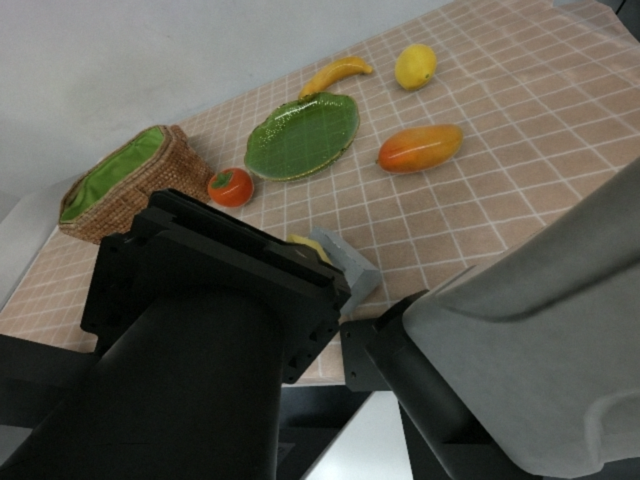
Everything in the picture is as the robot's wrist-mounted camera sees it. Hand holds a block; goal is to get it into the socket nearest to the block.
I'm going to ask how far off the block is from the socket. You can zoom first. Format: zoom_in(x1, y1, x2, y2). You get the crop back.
zoom_in(290, 210, 410, 330)
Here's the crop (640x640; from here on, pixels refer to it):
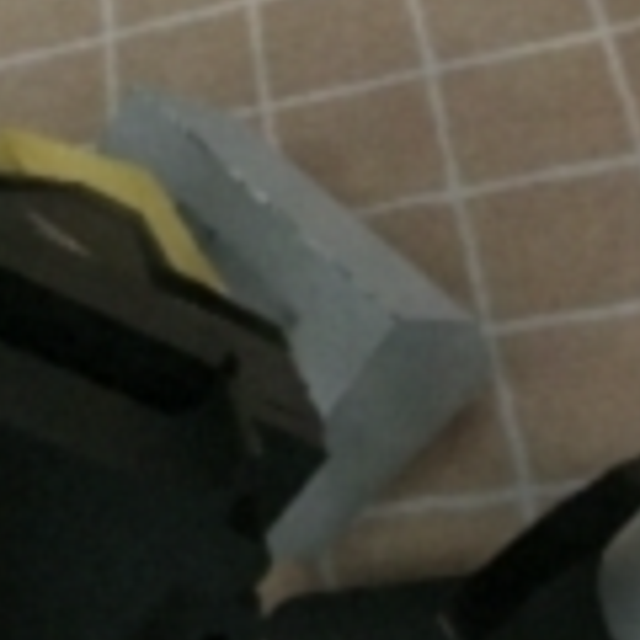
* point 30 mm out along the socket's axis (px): (93, 327)
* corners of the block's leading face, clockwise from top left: (149, 169), (232, 290), (116, 441), (52, 307)
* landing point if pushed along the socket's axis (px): (229, 305)
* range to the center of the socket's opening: 22.8 cm
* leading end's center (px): (134, 300)
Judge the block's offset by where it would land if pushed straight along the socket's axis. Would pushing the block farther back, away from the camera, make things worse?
No
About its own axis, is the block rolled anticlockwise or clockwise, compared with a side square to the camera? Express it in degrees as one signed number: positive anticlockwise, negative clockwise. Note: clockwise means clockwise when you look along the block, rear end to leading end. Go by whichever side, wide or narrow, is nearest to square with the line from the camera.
-31
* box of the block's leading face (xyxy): [52, 169, 232, 441]
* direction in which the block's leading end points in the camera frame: [0.74, 0.29, 0.61]
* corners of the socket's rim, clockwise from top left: (180, 197), (304, 317), (197, 469), (88, 339)
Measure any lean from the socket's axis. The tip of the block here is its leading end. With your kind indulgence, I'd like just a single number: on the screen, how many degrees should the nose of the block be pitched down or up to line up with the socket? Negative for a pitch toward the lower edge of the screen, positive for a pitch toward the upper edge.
+10°
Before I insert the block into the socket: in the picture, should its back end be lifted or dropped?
Dropped
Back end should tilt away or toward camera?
toward
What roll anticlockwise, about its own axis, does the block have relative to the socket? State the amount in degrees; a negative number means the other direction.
-3
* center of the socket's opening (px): (188, 329)
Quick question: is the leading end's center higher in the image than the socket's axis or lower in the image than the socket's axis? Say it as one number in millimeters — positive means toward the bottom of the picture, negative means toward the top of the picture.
-5
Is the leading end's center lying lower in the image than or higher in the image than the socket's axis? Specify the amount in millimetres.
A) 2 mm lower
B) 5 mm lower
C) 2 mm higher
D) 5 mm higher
D
